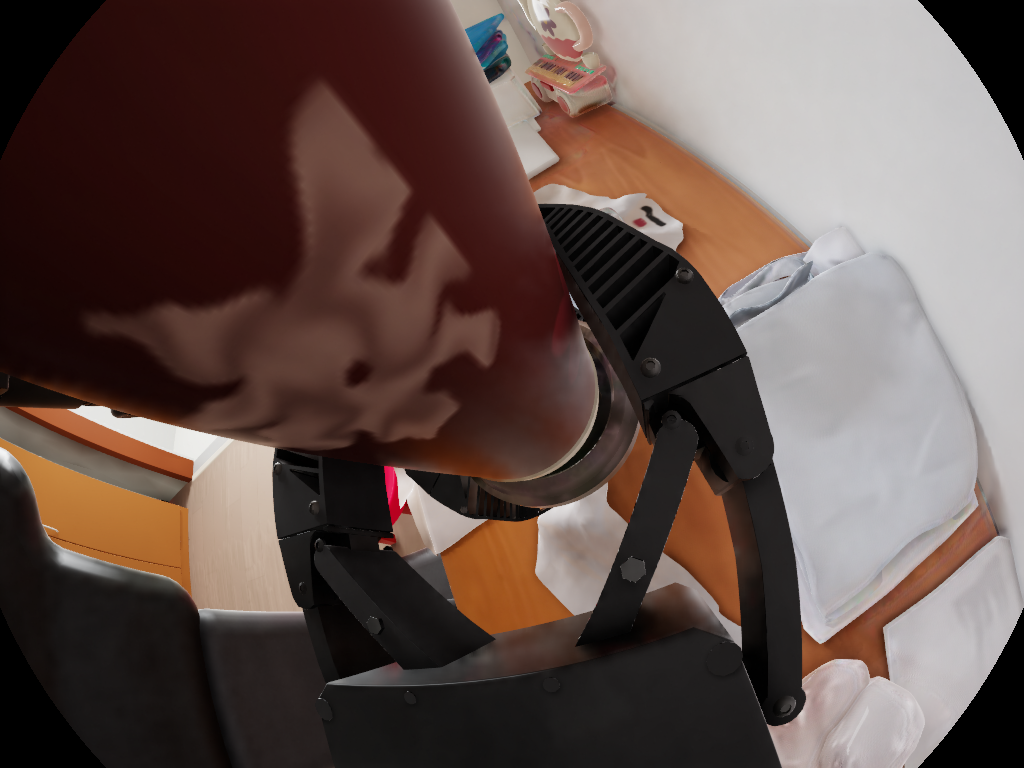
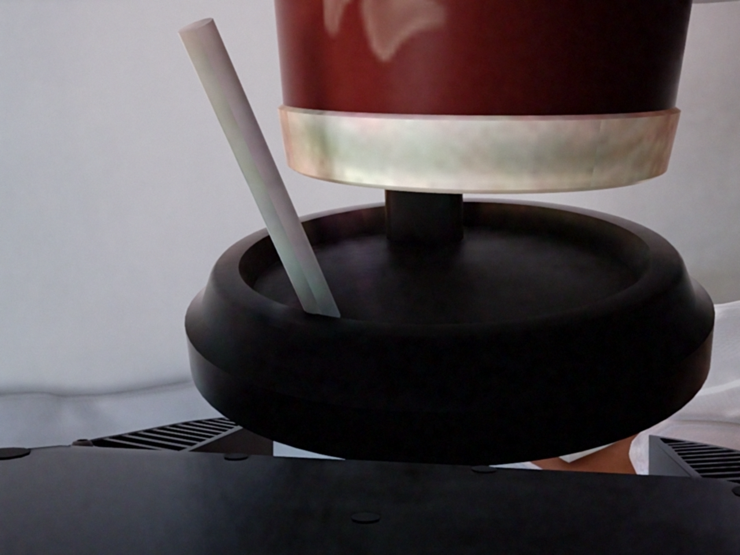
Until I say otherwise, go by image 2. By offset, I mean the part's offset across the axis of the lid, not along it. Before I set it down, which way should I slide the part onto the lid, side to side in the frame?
Left
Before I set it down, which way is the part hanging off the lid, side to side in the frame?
Right
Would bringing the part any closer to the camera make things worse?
No
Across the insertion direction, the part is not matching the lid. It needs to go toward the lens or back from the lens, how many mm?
Toward the lens, 1.9 mm.
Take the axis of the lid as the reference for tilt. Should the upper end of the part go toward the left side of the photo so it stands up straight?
Yes
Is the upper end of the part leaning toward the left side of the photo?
No
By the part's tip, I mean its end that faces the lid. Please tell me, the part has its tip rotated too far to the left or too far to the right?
Too far to the left.
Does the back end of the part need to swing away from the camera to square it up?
No
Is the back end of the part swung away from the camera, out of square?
Yes
